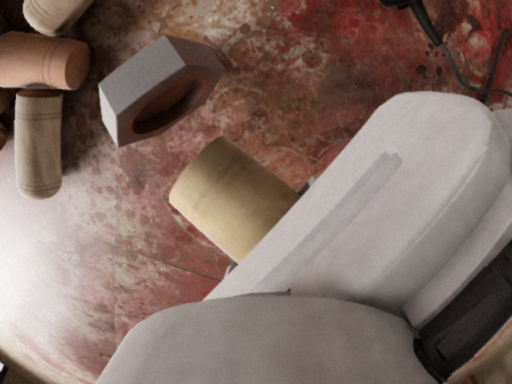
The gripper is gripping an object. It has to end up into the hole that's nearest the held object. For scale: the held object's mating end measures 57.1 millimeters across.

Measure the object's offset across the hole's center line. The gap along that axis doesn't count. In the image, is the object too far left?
Yes
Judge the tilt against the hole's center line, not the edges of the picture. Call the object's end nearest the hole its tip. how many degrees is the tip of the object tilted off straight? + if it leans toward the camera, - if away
-5°
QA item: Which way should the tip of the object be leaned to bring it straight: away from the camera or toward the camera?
The tip should be leaned 5° toward the camera.
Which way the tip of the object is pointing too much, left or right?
It points too much to the left.
